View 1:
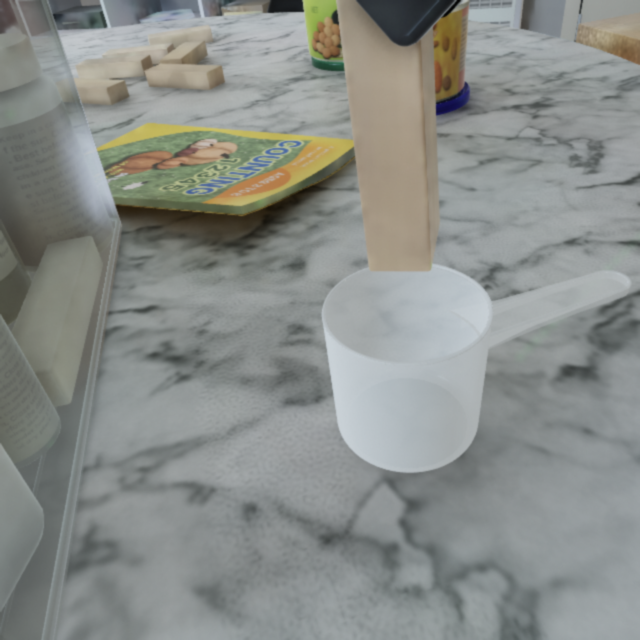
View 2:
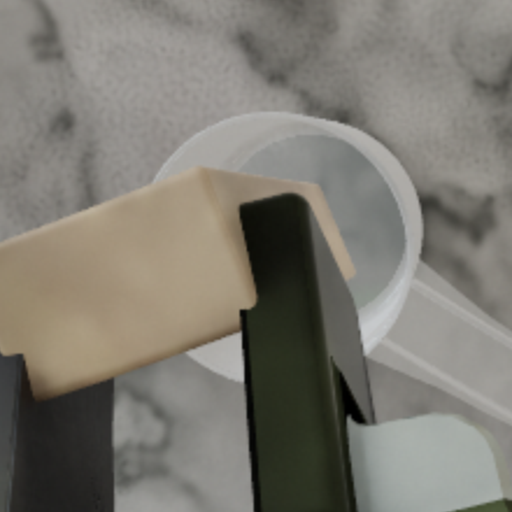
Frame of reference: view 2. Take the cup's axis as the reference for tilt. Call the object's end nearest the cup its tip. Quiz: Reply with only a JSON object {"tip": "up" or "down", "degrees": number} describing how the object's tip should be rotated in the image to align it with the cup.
{"tip": "up", "degrees": 3.8}

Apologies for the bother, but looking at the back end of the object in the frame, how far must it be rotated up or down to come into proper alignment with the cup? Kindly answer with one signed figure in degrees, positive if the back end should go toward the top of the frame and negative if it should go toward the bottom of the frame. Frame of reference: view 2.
-3.8°

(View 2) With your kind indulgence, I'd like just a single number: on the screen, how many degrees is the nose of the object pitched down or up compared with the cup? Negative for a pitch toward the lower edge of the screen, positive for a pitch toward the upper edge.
-3.8°

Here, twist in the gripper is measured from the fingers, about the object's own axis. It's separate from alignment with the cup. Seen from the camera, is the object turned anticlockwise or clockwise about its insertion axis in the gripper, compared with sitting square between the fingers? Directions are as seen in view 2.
Anticlockwise

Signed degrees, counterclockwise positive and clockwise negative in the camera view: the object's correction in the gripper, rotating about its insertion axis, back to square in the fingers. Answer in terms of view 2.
-8.4°

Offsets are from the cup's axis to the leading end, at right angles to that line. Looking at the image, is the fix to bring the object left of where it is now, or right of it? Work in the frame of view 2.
The fix is to bring it left.

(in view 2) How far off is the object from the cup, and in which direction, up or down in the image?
0.7 mm up
